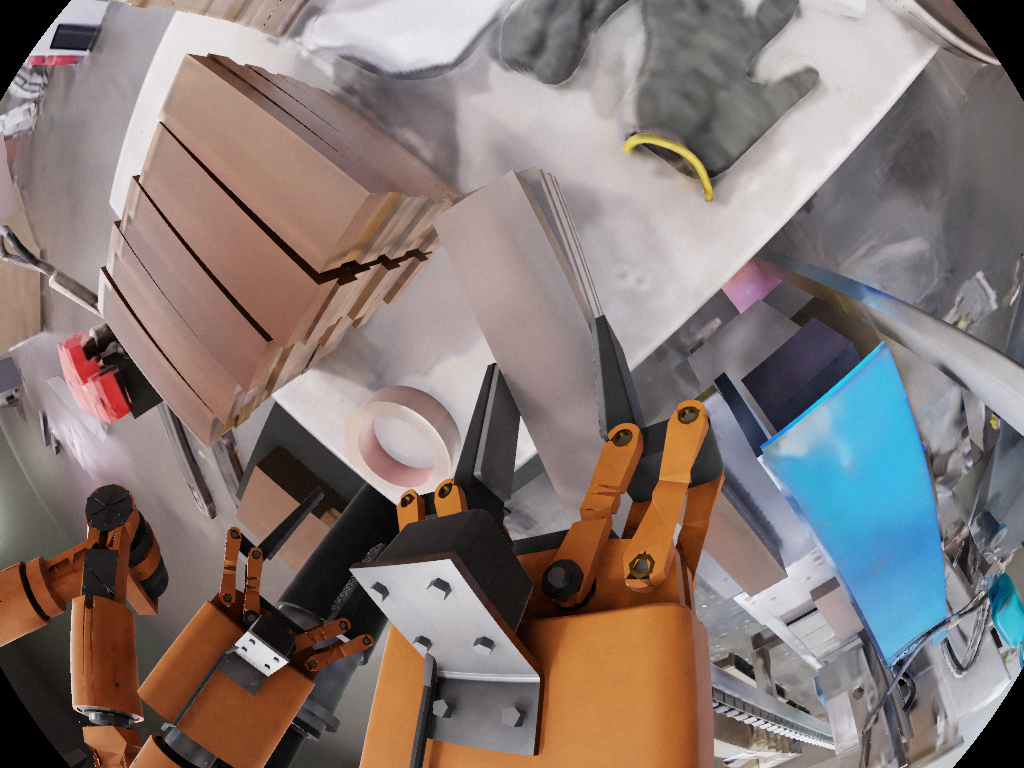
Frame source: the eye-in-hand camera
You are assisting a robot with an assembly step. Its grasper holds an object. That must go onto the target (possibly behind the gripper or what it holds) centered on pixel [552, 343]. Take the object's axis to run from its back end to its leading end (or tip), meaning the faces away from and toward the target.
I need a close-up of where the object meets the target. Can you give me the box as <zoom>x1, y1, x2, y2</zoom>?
<zoom>250, 0, 870, 620</zoom>
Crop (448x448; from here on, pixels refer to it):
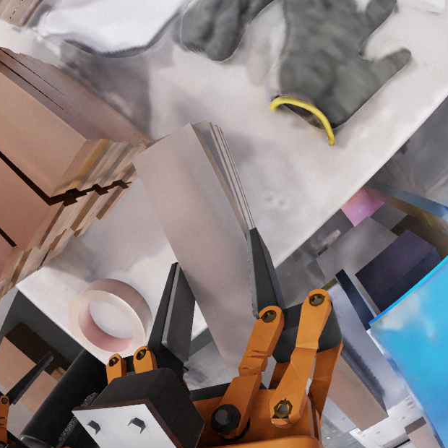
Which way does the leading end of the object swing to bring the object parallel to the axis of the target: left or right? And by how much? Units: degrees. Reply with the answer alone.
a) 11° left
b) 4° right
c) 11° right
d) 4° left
a
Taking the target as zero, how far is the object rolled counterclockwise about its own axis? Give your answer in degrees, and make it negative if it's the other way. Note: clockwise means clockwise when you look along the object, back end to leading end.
8
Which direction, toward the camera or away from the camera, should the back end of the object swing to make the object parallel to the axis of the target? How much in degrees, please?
away, 7°
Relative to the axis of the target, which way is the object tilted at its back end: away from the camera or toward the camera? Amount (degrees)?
toward, 7°
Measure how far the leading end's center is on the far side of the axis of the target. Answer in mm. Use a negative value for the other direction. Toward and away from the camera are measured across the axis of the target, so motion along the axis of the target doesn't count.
1.2
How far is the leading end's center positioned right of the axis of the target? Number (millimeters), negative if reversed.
7.5
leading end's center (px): x=225, y=263
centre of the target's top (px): x=218, y=247
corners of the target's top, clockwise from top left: x=144, y=144, x=206, y=119, x=277, y=337, x=225, y=348
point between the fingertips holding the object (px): x=219, y=258
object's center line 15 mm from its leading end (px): x=219, y=268
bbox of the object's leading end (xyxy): [143, 128, 302, 381]
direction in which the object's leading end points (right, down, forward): [0.35, -0.25, 0.90]
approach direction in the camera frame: [0.20, -0.42, 0.89]
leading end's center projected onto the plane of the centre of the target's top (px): x=228, y=252
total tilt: 13°
